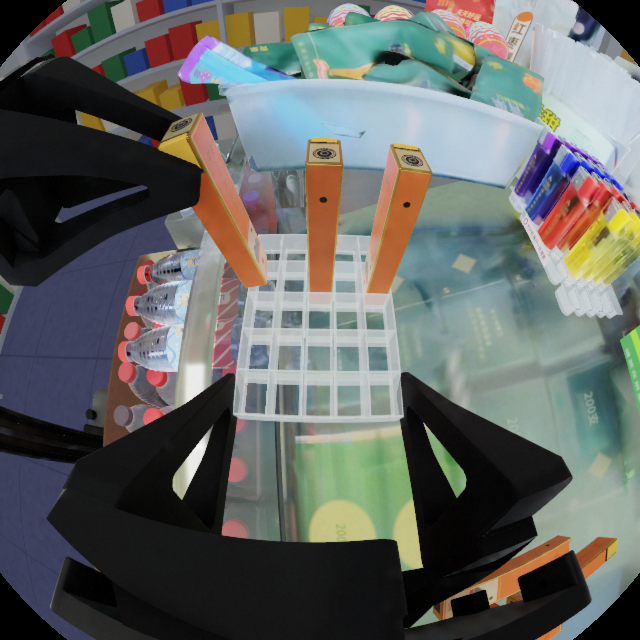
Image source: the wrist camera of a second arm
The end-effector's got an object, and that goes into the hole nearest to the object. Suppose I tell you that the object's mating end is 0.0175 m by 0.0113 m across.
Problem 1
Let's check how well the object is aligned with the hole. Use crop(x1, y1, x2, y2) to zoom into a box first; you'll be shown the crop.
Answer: crop(160, 150, 350, 340)
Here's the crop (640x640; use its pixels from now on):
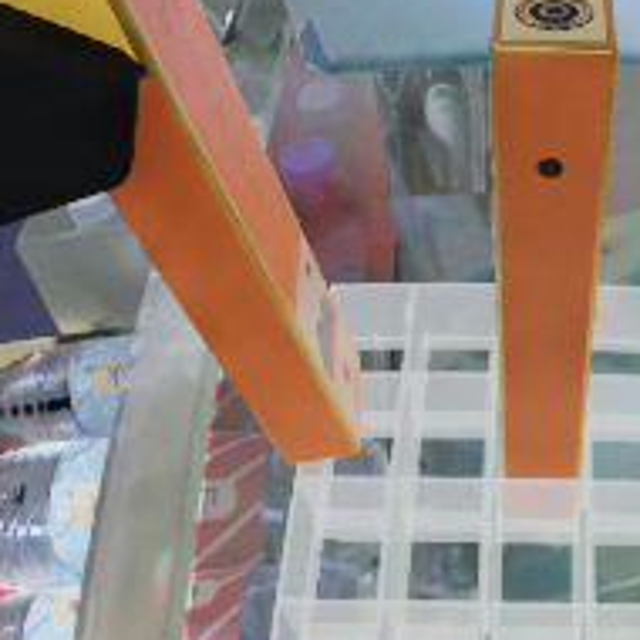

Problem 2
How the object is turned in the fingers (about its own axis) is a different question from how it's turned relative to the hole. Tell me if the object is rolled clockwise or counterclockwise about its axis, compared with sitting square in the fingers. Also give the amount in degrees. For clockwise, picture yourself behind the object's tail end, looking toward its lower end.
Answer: 1° counterclockwise

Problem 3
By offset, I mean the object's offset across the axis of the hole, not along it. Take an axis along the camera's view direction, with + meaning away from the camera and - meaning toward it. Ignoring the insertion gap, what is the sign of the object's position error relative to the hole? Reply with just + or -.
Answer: +

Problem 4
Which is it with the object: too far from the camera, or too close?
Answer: Too far from the camera, 1 mm.

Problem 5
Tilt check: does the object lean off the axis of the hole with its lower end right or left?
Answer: right

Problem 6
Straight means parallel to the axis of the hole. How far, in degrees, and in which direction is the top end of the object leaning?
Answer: 8° to the left

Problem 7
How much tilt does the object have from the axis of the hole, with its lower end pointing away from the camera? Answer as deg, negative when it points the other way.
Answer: 2

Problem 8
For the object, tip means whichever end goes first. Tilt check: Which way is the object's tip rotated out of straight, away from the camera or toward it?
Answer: The tip is rotated 2° away from the camera.

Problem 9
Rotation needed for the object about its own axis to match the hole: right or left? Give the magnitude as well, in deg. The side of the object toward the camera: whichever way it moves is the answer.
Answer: 7° left

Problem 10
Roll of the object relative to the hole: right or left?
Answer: right

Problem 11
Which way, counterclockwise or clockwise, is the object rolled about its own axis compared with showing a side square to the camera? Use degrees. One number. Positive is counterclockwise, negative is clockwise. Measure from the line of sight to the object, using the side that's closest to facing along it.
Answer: -25

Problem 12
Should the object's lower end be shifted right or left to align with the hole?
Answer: right
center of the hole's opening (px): (351, 424)
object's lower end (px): (325, 410)
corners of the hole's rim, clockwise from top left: (317, 376), (401, 375), (389, 476), (300, 476)
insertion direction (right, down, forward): [-0.01, 0.46, 0.89]
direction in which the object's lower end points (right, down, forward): [0.11, 0.39, 0.91]
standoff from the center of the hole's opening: 3 mm
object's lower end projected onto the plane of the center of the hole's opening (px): (329, 422)
